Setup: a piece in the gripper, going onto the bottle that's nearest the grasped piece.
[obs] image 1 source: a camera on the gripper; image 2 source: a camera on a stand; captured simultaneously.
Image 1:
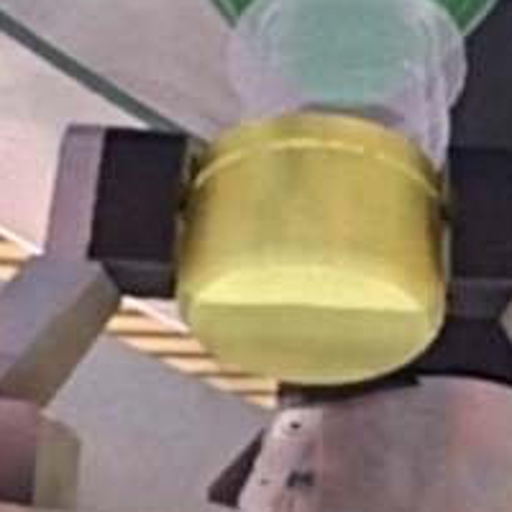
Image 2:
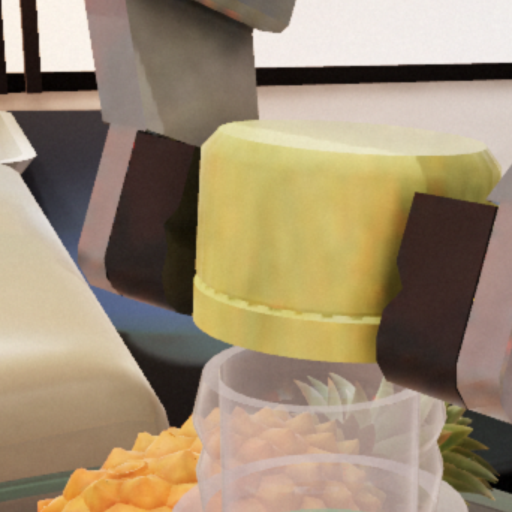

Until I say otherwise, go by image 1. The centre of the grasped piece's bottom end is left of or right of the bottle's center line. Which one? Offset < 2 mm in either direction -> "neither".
left

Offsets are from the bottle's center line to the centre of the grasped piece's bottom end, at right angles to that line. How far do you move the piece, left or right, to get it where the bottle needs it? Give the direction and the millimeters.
3 mm right

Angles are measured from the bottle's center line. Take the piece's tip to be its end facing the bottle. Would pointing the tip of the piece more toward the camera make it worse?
Yes

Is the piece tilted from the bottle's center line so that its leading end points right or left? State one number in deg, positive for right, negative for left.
0

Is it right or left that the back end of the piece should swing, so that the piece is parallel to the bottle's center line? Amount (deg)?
0°
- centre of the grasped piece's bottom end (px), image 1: (316,195)
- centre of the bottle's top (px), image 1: (343,158)
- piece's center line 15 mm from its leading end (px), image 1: (310,298)
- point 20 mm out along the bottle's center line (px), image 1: (338,284)
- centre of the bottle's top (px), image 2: (320,369)
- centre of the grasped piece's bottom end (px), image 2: (344,320)
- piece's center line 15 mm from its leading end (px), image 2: (352,178)
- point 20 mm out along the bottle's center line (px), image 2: (320,186)
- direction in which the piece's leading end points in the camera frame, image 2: [-0.08, 0.97, 0.23]
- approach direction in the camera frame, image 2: [-0.03, 0.96, 0.29]
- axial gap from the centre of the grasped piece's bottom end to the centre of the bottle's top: 6 mm
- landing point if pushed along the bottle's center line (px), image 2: (343,375)
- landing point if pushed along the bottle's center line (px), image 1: (318,159)

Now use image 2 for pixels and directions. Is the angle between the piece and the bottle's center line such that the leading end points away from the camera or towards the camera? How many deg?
towards, 3°

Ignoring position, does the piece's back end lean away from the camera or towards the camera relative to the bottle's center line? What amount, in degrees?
away, 3°
